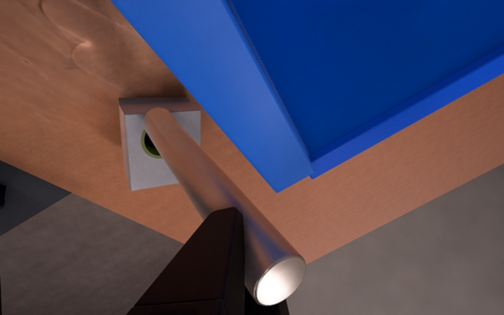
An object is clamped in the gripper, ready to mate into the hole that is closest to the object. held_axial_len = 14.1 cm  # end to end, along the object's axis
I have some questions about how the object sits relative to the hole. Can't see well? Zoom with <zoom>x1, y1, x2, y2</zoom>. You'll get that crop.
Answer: <zoom>90, 50, 240, 200</zoom>
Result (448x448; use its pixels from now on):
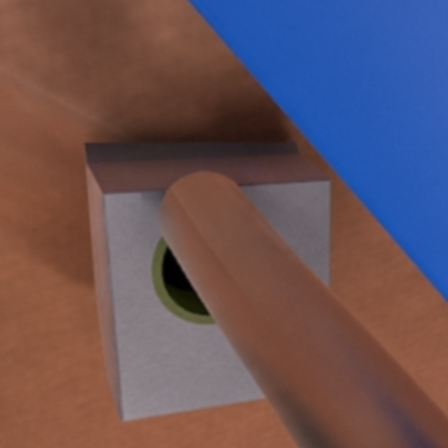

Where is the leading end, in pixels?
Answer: x=200, y=211

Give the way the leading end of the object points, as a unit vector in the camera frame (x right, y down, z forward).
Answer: [-0.48, -0.42, 0.77]

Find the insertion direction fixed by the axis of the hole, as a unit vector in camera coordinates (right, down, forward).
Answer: [-0.46, -0.38, 0.80]

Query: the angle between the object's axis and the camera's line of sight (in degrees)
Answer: 23.9°

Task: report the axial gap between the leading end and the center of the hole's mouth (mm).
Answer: 7 mm

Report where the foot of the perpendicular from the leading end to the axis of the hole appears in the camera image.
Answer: x=222, y=276

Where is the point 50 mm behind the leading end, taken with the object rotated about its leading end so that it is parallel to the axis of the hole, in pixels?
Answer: x=267, y=297

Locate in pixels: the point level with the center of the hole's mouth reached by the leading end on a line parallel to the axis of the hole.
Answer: x=193, y=202

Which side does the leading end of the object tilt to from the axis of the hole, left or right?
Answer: Left

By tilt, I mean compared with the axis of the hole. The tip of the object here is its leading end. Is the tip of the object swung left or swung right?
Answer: It's swung left.

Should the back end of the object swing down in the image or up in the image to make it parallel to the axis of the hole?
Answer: Up

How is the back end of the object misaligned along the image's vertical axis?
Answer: Tilted down

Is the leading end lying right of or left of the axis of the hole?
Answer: Left

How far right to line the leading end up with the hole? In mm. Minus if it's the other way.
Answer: 3

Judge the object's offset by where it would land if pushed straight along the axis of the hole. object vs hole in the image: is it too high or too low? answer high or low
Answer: high

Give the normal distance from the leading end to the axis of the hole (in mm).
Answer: 16 mm
